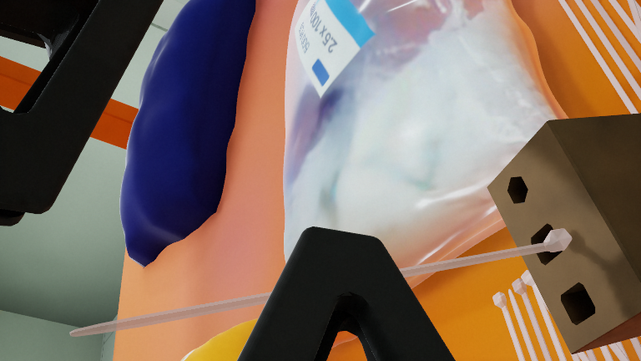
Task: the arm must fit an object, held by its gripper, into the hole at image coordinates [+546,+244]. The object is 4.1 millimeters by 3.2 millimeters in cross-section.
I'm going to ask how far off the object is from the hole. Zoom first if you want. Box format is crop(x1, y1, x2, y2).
crop(440, 140, 640, 340)
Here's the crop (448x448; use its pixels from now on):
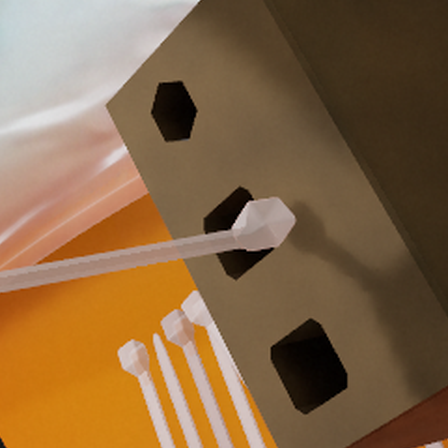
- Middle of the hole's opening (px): (237, 233)
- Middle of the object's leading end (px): (280, 221)
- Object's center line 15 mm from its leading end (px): (155, 243)
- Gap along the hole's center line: 0.001 m
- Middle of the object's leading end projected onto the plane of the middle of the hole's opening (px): (292, 219)
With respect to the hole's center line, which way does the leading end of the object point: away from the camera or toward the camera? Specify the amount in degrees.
0°
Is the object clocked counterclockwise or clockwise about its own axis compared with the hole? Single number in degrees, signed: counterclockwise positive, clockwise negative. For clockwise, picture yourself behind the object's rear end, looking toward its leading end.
+14
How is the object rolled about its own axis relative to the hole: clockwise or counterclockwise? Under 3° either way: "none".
Counterclockwise
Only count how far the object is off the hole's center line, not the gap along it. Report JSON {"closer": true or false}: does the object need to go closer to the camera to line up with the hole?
{"closer": false}
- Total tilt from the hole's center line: 1°
